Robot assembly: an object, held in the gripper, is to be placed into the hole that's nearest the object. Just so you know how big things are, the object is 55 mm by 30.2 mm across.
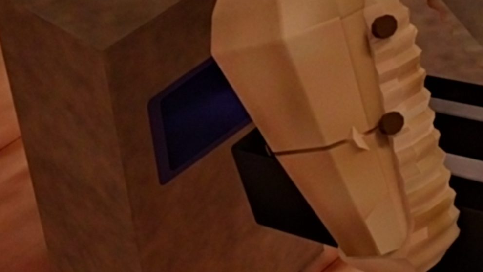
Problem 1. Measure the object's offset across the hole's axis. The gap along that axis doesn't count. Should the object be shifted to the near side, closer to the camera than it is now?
Yes

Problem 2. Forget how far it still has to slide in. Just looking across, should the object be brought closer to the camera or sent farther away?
closer

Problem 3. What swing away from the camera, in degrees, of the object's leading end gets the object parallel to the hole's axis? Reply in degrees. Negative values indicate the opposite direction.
-11

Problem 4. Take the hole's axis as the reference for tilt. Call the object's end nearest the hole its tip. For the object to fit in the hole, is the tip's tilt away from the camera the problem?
Yes

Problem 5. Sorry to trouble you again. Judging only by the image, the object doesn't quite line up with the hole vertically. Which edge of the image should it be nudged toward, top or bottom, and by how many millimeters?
Top, 2 mm
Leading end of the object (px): [299, 140]
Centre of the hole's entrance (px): [226, 94]
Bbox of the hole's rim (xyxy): [159, 16, 287, 173]
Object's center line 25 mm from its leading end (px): [356, 153]
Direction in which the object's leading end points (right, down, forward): [-0.67, -0.16, 0.72]
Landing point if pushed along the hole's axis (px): [225, 99]
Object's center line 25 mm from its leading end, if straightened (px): [358, 172]
